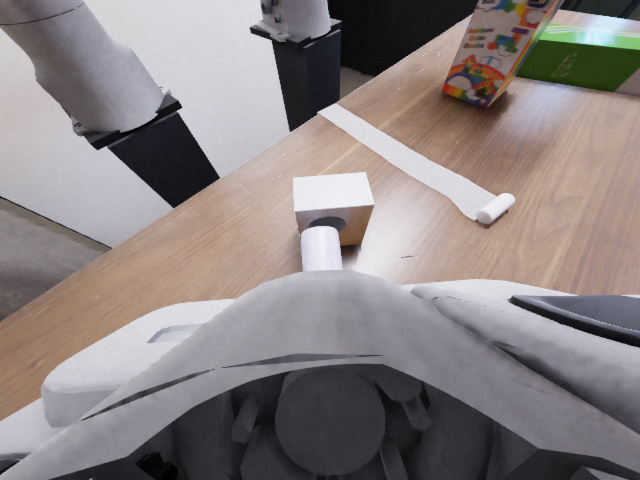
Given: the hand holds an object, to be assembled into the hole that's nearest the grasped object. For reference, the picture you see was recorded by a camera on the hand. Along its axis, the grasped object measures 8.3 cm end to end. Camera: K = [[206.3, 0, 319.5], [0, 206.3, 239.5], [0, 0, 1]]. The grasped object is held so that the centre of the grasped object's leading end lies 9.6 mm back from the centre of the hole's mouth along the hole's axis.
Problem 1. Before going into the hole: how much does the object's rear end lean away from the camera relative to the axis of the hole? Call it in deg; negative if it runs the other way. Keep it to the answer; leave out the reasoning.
5

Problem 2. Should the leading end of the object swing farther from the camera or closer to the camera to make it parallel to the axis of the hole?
Farther
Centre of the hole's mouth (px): [327, 226]
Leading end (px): [319, 233]
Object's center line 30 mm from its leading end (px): [322, 263]
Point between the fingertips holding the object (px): [325, 294]
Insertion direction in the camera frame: [-0.09, -0.87, 0.49]
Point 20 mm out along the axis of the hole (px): [329, 244]
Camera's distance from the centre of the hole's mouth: 20.4 cm
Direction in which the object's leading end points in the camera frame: [-0.09, -0.90, 0.42]
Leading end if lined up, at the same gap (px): [328, 234]
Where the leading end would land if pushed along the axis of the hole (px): [318, 224]
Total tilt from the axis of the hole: 5 degrees
